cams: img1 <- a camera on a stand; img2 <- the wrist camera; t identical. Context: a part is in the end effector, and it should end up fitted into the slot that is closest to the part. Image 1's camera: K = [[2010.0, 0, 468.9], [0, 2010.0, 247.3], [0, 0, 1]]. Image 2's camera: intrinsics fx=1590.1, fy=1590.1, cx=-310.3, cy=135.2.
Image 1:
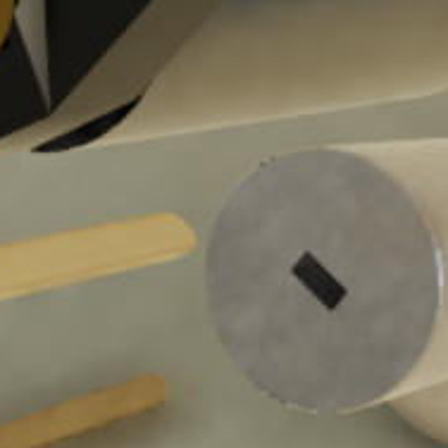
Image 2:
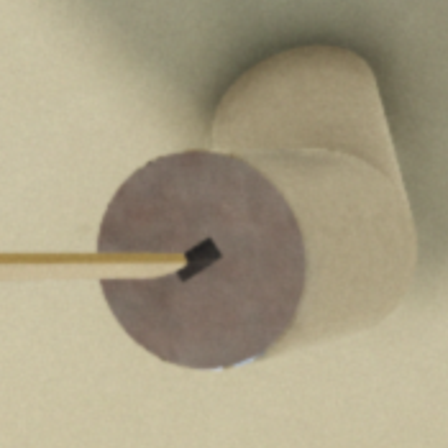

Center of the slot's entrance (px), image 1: [319, 281]
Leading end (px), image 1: [186, 231]
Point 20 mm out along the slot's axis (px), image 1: [226, 299]
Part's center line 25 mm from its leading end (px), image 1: [29, 265]
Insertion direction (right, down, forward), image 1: [0.39, -0.08, 0.92]
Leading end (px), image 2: [175, 265]
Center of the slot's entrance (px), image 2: [196, 259]
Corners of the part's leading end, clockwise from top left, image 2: [156, 268], [189, 253], [193, 262], [160, 277]
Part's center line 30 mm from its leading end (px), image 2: [41, 266]
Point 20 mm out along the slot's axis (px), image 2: [128, 268]
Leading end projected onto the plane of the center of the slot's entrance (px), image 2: [251, 255]
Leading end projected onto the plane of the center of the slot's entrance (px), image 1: [296, 216]
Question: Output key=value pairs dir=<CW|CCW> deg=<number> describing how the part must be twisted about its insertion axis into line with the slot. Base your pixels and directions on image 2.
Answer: dir=CCW deg=8
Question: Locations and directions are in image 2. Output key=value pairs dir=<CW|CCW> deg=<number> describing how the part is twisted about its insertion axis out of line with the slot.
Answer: dir=CW deg=8
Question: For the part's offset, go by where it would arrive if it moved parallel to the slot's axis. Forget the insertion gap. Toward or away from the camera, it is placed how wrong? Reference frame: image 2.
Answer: Too much toward the camera
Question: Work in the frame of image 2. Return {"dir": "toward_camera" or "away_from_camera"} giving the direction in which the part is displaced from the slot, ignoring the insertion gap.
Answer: {"dir": "toward_camera"}
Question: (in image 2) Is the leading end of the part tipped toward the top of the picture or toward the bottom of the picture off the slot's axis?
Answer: Down
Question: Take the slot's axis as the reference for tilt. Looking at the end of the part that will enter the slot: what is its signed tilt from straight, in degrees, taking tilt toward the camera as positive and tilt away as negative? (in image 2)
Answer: 2°
